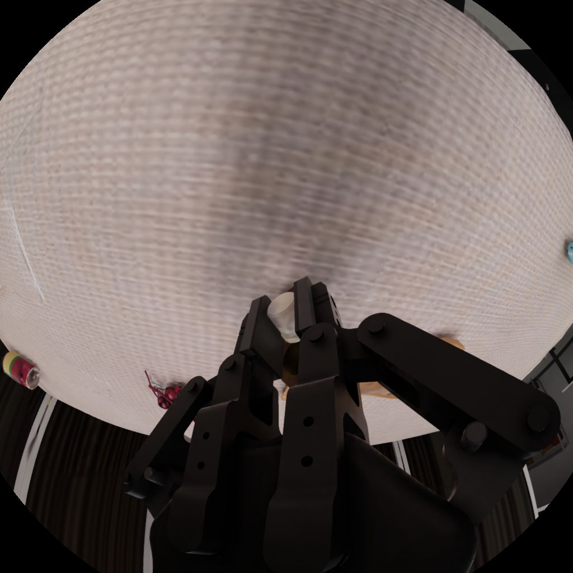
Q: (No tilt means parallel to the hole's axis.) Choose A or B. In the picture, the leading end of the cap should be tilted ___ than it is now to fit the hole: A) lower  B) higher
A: B
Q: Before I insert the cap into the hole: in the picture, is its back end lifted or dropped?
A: Lifted
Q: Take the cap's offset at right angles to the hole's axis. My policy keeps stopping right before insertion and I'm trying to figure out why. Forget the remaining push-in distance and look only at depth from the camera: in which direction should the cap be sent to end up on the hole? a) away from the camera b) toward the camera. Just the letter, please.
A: a
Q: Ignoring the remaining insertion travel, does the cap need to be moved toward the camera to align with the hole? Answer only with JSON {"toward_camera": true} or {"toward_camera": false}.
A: {"toward_camera": false}
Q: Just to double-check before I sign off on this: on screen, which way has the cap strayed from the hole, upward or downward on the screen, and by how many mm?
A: Upward, 11 mm
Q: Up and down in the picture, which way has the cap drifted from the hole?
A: Up
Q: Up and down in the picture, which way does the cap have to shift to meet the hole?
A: Down
